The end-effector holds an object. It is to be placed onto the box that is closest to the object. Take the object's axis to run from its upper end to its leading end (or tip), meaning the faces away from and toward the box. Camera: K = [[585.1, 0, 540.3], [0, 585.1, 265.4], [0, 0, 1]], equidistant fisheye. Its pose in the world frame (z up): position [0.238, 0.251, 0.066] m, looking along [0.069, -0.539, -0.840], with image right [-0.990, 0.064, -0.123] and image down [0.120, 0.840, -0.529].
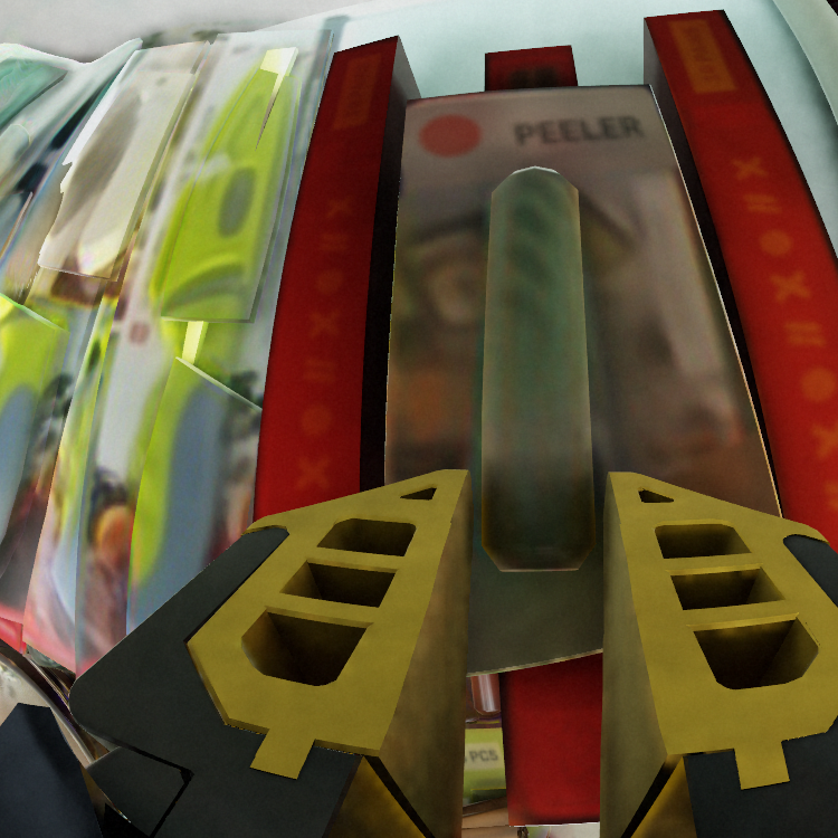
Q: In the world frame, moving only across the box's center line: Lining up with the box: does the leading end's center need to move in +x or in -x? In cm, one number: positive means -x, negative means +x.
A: 0.01

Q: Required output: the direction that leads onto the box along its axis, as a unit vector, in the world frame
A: [0.00, 0.00, -1.00]

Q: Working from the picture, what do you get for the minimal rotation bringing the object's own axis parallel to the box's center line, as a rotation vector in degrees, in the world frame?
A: [1, 7, 0]

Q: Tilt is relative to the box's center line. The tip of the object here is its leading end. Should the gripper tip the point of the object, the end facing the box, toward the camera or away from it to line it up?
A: Toward the camera

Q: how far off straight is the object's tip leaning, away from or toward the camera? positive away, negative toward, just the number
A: +1.8°

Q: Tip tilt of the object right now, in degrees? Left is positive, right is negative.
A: +6.9°

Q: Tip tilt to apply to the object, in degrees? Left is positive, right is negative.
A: -6.9°
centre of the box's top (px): [549, 335]
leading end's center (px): [545, 322]
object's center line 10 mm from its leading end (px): [546, 299]
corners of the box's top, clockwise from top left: [481, 53], [571, 40], [670, 818], [506, 827]
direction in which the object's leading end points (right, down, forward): [0.00, 0.53, 0.85]
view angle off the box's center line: 26.1°
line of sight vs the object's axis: 26.4°
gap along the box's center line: 0.64 cm
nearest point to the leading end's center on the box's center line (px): [546, 322]
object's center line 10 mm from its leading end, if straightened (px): [539, 299]
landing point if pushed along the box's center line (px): [549, 335]
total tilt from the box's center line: 7.2°
